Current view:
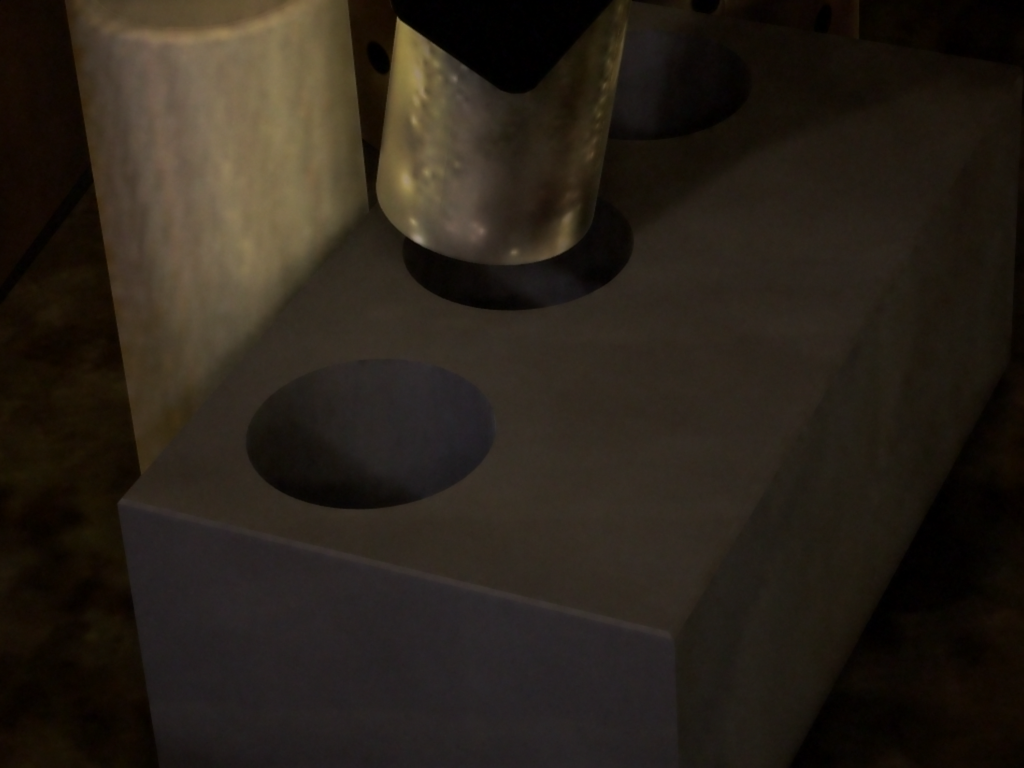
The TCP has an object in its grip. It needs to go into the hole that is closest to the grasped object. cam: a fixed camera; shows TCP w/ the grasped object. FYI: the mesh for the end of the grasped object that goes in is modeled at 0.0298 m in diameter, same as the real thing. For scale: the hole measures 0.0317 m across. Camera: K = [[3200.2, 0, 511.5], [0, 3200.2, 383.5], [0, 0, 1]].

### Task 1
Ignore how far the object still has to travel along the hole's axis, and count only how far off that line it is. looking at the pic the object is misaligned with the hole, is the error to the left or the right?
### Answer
to the left
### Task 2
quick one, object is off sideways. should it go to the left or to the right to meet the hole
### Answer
to the right
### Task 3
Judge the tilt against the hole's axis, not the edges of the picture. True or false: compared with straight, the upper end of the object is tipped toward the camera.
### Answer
True
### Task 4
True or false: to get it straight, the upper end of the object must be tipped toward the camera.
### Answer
False
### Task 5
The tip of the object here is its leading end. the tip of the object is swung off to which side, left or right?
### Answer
left
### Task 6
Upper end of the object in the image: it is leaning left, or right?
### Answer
right
